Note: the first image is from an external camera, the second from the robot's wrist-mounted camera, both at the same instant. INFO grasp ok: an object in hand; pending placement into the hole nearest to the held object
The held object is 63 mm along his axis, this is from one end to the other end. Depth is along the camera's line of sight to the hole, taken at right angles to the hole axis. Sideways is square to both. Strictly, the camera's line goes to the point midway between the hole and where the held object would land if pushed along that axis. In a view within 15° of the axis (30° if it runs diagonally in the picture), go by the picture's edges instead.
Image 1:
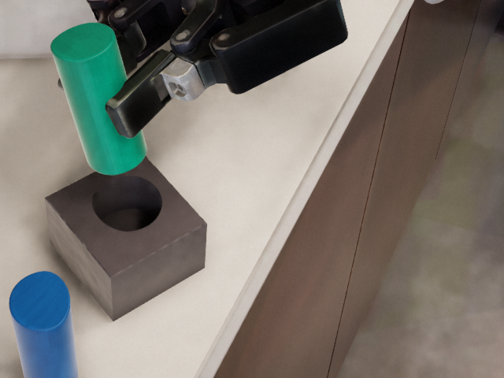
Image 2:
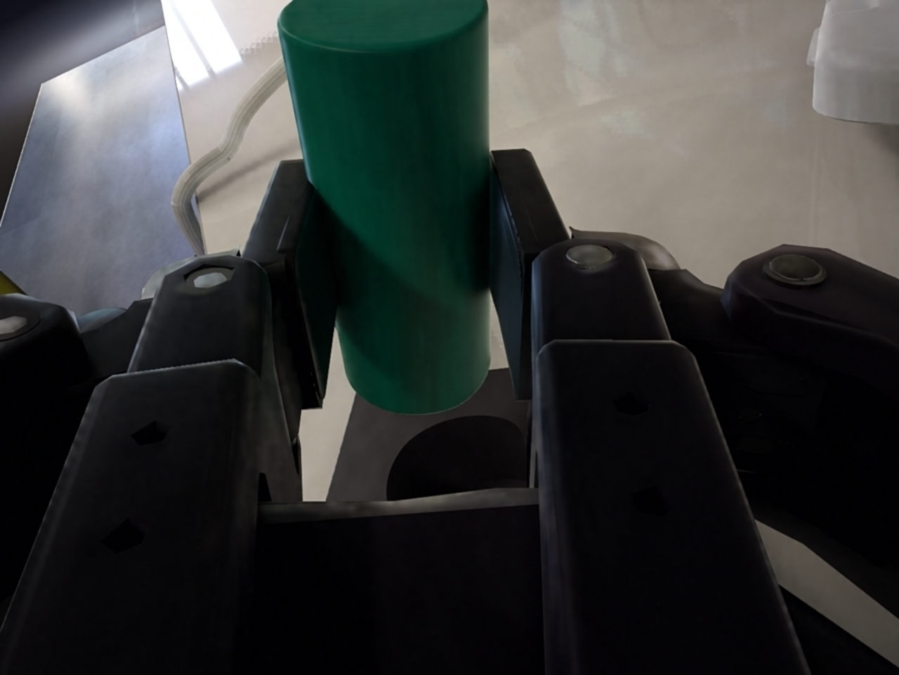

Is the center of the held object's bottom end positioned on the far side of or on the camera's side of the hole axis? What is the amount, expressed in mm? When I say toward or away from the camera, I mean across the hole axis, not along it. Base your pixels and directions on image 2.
0.8 mm to the far side

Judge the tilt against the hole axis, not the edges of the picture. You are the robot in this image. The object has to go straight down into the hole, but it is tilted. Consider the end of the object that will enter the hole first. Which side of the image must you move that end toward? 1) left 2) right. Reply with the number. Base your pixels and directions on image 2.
2

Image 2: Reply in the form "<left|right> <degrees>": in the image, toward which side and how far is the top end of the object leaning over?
right 15
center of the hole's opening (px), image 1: (127, 202)
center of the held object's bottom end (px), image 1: (117, 155)
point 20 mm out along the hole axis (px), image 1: (126, 176)
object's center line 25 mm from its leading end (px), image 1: (104, 112)
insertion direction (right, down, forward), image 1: [-0.06, 0.63, 0.78]
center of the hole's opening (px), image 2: (458, 474)
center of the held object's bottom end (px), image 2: (419, 361)
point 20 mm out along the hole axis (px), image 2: (427, 417)
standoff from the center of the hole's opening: 33.4 mm
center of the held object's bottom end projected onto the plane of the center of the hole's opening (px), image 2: (472, 463)
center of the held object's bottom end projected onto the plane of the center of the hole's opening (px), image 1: (119, 201)
